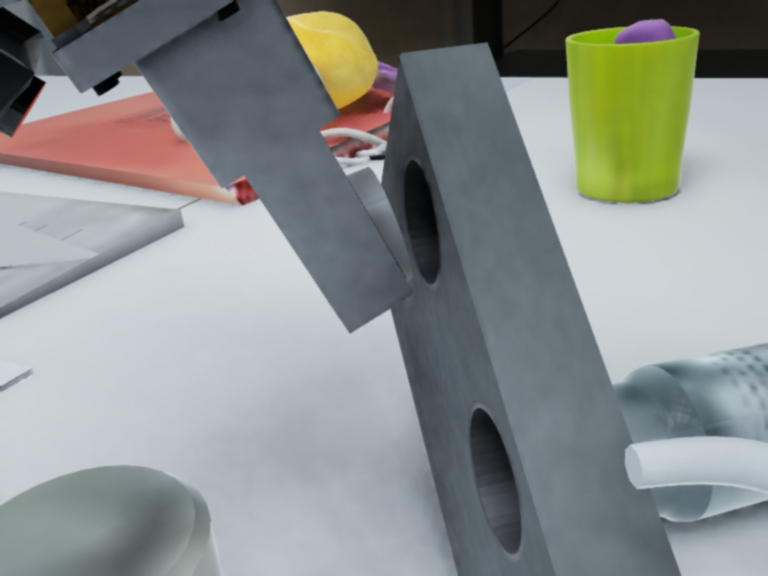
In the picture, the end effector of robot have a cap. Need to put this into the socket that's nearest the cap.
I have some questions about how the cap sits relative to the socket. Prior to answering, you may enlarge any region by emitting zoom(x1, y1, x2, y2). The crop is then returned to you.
zoom(250, 30, 520, 300)
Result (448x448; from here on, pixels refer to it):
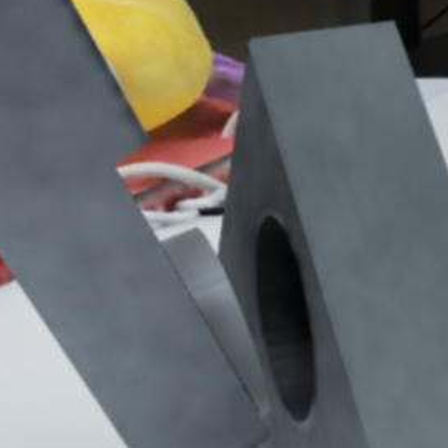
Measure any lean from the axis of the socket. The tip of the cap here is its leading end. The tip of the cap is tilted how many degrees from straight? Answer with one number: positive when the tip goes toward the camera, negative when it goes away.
+4°
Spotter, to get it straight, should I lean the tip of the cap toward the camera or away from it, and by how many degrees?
Away from the camera, 4°
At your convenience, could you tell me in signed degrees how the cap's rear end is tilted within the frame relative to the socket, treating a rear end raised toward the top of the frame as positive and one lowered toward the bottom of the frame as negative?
-12°
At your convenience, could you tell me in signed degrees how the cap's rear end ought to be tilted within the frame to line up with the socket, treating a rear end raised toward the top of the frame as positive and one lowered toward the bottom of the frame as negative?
+12°
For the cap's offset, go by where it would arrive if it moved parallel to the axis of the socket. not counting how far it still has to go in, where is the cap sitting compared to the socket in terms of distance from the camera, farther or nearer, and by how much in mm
farther, 3.1 mm
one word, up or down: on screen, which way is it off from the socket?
up
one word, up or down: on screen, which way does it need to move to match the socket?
down
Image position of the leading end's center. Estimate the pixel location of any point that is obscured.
(231, 321)
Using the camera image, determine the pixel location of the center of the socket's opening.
(283, 320)
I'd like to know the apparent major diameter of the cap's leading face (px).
199 px
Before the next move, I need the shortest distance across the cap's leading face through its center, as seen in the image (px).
24 px
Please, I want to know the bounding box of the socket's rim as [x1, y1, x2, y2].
[256, 215, 313, 422]
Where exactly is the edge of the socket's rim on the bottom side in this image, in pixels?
(299, 422)
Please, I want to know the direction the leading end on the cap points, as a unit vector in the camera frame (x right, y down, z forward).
[0.93, -0.37, 0.08]
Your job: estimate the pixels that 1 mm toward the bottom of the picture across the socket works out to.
7.8
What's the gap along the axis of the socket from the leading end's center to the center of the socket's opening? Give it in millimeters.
6.2 mm
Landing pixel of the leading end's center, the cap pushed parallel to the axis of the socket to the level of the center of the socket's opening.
(276, 313)
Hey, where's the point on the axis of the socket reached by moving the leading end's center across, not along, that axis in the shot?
(237, 327)
